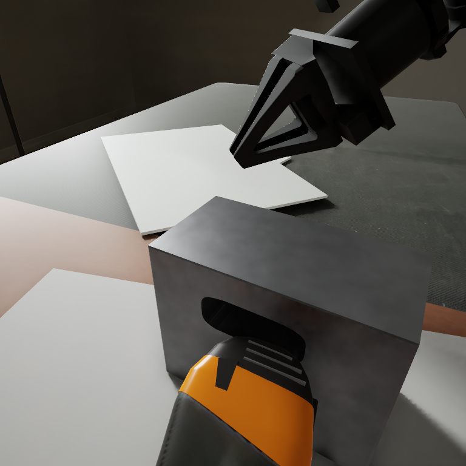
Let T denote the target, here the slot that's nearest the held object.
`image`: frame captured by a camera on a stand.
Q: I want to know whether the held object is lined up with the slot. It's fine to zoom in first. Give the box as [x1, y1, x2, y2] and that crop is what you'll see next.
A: [120, 216, 370, 466]
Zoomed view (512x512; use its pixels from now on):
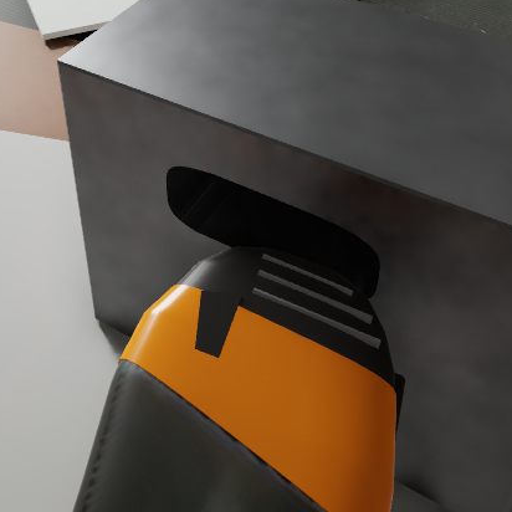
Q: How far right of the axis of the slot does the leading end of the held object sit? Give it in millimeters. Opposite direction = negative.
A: +9.8
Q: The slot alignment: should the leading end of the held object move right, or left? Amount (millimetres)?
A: left, 9.8 mm
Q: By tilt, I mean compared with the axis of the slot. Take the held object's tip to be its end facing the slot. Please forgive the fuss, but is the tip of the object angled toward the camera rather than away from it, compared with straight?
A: Yes
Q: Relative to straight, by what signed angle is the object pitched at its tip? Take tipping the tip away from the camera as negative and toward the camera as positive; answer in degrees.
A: +4°
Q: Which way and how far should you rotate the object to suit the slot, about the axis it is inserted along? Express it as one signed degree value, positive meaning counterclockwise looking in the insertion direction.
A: +9°
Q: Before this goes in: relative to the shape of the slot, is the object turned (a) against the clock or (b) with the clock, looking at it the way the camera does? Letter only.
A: b
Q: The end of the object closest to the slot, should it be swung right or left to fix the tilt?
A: It should be swung right.
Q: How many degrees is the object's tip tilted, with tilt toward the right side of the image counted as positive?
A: -12°
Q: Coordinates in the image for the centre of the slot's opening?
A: (265,229)
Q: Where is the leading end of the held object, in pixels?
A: (298,275)
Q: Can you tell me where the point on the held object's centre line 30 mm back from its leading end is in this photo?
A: (246,440)
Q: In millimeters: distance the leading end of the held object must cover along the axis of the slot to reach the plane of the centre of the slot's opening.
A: 6.0 mm
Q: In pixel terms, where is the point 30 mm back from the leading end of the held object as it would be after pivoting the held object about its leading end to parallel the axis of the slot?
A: (215,413)
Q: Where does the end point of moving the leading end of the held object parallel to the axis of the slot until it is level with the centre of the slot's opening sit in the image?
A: (312,253)
